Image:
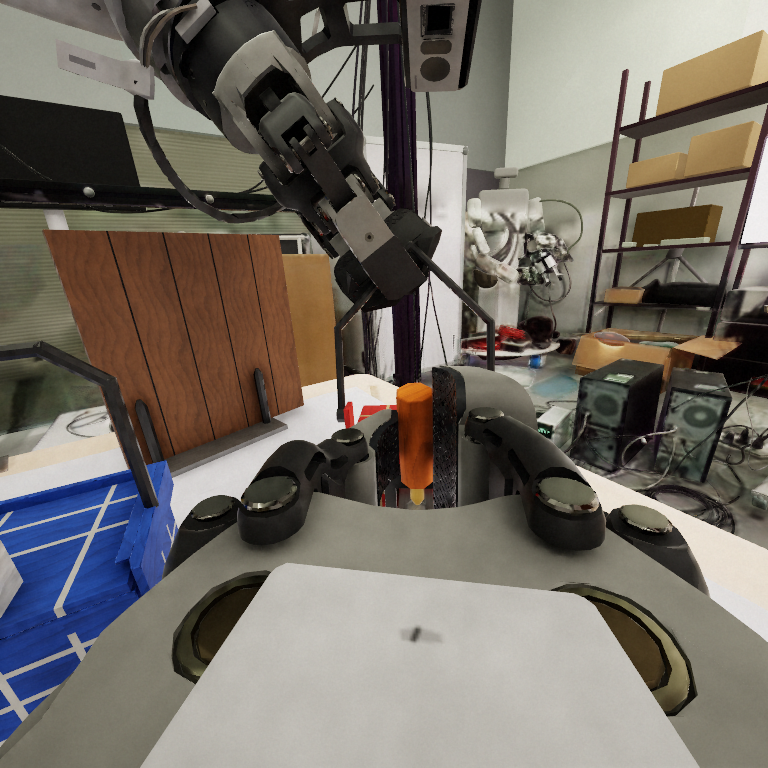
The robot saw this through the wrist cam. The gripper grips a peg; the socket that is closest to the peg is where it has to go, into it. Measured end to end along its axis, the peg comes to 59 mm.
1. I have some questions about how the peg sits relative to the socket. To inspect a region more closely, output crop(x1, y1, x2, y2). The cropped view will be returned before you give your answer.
crop(380, 430, 490, 540)
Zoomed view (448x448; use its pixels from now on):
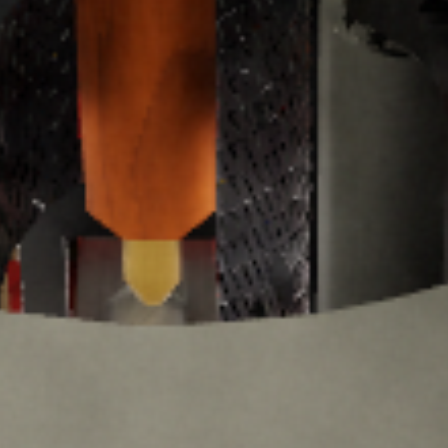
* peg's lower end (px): (152,294)
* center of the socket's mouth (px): (146,312)
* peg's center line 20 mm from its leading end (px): (149,162)
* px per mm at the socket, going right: 9.1
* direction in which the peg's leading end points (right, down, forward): [0.07, 0.85, 0.51]
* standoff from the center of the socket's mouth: 2 mm
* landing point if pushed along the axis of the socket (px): (153,309)
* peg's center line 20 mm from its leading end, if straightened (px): (148,137)
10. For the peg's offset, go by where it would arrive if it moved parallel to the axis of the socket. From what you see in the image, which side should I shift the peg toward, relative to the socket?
The left
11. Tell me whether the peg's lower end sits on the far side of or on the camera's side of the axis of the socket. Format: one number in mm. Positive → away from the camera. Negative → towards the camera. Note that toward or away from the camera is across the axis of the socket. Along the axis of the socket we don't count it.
1
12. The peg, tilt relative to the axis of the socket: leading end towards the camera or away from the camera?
away
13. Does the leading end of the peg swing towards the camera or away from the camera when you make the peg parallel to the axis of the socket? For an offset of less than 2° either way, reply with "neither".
towards
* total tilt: 12°
